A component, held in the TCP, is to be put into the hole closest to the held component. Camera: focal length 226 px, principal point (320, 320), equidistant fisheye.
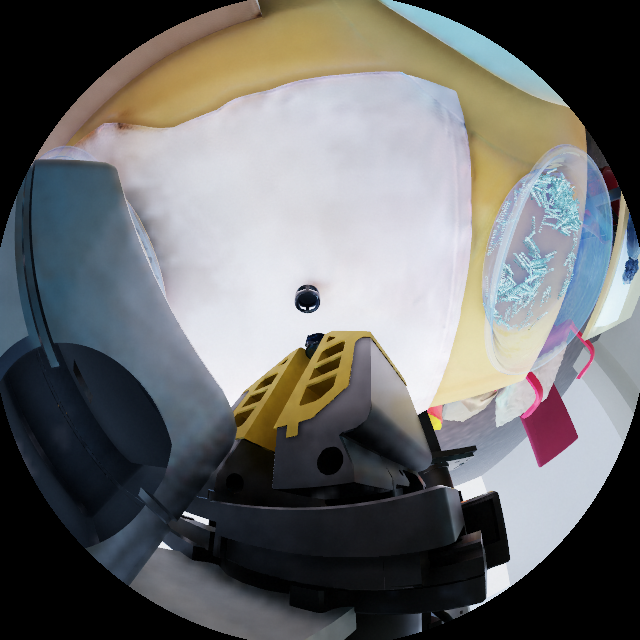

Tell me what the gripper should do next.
Tilt the component's rear end 5.3 degrees towards the camera, pivoting on its leading end. Shift the component 6.5 mm left and 3.5 mm towards the camera. Then guide it straight in.
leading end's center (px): (318, 342)
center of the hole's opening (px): (307, 302)
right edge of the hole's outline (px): (318, 302)
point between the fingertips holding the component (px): (319, 345)
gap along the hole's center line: 34.0 mm
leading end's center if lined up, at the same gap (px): (305, 336)
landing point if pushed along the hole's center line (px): (317, 307)
